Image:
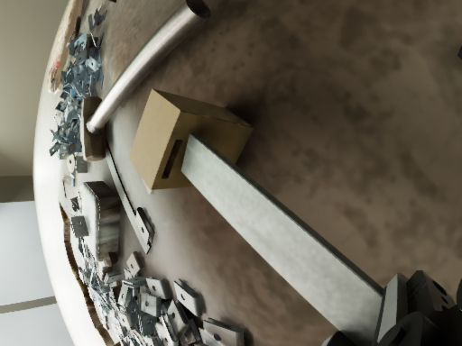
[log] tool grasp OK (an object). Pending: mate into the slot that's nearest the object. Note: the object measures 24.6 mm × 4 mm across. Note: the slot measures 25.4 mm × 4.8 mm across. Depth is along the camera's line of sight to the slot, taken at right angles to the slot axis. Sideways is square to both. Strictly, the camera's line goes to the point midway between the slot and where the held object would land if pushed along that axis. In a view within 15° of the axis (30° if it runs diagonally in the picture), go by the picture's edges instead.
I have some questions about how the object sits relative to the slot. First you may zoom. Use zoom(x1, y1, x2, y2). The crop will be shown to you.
zoom(90, 70, 270, 250)
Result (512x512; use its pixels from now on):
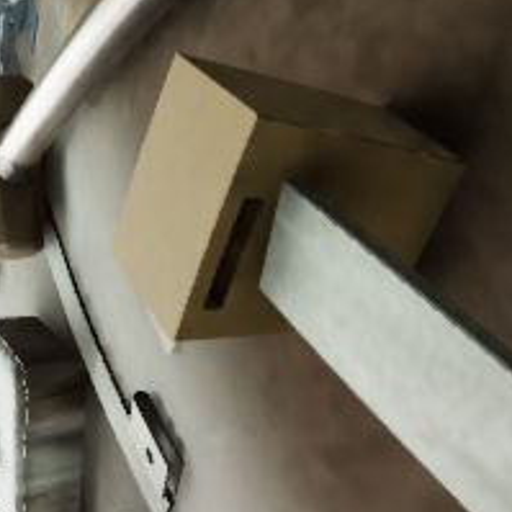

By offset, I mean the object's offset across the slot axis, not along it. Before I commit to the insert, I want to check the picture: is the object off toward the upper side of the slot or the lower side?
It's off toward the upper side in the picture.

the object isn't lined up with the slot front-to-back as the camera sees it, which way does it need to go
forward, toward the camera

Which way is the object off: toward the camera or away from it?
Away from the camera, 3.4 mm.

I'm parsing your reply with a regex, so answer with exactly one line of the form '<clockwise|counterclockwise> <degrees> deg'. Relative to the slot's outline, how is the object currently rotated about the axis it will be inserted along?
counterclockwise 9.5 deg

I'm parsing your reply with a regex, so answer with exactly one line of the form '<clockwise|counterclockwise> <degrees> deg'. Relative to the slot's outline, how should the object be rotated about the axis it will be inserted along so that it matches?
clockwise 9.5 deg

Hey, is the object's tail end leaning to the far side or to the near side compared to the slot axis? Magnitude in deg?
Near side, 5.0°

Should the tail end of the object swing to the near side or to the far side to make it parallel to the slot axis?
Far side

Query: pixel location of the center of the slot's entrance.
(232, 255)

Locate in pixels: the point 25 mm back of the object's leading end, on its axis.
(350, 303)

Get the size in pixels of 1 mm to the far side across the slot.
3.6

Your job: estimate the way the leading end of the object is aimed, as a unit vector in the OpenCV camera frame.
[-0.61, -0.53, 0.58]

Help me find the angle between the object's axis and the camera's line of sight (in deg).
43.0°

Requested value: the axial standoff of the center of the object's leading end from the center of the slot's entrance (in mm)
1.2 mm

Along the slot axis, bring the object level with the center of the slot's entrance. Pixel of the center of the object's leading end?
(274, 230)
